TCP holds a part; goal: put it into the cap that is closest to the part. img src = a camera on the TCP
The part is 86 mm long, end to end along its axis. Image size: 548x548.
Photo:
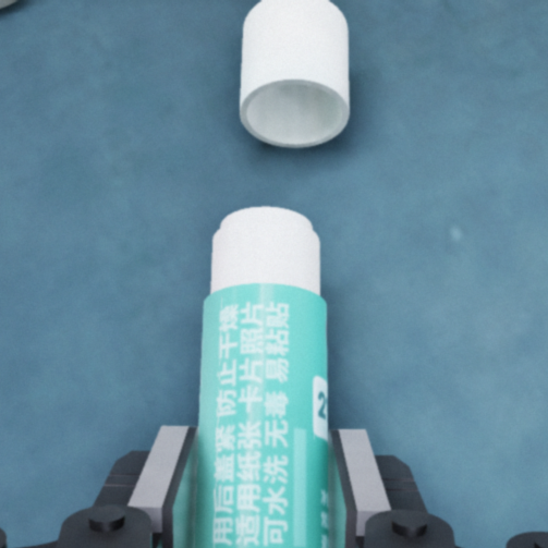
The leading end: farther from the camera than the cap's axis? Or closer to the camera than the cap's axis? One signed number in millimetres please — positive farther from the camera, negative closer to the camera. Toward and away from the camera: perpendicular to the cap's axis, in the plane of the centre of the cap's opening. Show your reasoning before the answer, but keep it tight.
Leading end at (266, 227), cap at (294, 115)
Gap along the axis ≈ 35.3 mm
Pushed straight in, it lands at (270, 85)
Its miss has a component of 29.4 px closer to the camera
Scale that way ≈ 2.89 px/mm
Offset = 29.4 / 2.89 = 10.2 mm
Answer: -10.2
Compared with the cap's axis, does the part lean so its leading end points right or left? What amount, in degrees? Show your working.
Leading end at (266, 227)
50 mm back along its center line: (262, 475)
If it were straight, that would be at (259, 471)
The difference has a component of 2.4 px right
At about 5.51 px/mm, that's 2.4 / 5.51 = 0.4 mm
Its back end leans asin(0.4 / 50) = 0° that way
Answer: 0 deg
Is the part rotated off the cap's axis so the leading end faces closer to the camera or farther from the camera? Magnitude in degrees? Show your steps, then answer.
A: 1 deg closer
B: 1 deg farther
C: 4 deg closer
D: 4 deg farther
If it were straight, the part would be seen about 60° from end-on
It's seen about 64° from end-on
Its back end leans 64 - 60 = 4° farther from the camera, so its leading end points closer to the camera
Answer: C
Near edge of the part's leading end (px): (266, 206)
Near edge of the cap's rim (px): (295, 84)
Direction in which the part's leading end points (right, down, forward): [0.01, -0.95, 0.31]
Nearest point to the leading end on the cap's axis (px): (292, 252)
